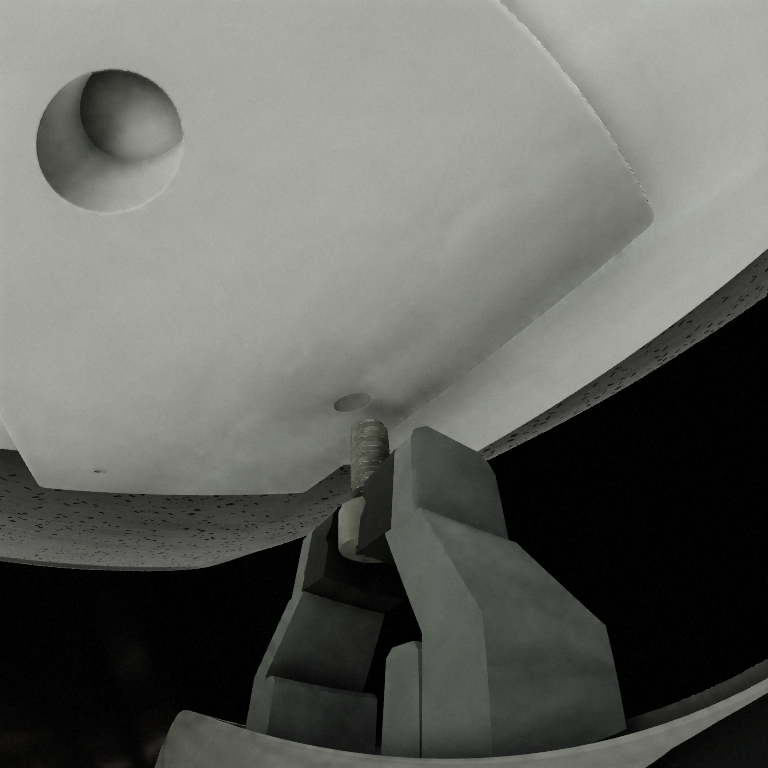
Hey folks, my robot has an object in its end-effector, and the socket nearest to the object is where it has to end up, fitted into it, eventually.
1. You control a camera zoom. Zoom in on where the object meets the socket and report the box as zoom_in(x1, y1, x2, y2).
zoom_in(260, 330, 430, 500)
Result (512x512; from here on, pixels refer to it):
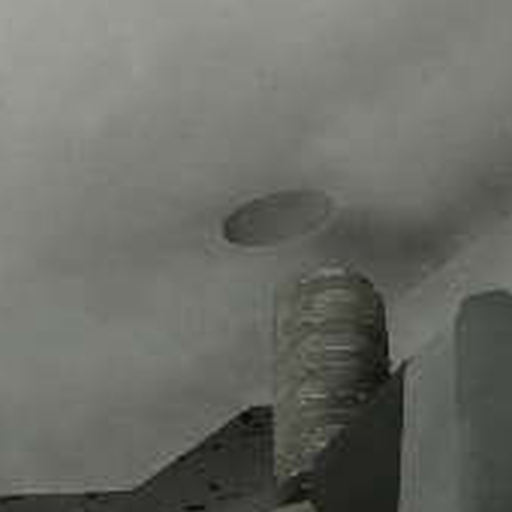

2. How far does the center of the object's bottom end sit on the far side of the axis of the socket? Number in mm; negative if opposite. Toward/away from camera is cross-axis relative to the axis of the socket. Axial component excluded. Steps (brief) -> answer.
Leading end at (328, 305), socket at (279, 221)
Gap along the axis ≈ 8.9 mm
Pushed straight in, it lands at (300, 199)
Its miss has a component of 16.5 px to the near side
Scale that way ≈ 5.68 px/mm
Offset = 16.5 / 5.68 = 2.9 mm
Final answer: -2.9

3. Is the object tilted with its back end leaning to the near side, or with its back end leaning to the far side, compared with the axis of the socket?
near side

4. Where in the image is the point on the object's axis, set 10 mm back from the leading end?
(334, 415)

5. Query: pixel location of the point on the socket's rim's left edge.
(223, 235)

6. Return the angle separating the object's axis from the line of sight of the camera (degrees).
48

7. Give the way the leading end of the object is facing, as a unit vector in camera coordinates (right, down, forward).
[-0.06, -0.66, 0.75]

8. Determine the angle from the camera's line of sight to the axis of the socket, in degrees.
64

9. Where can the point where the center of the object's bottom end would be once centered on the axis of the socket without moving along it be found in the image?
(305, 325)
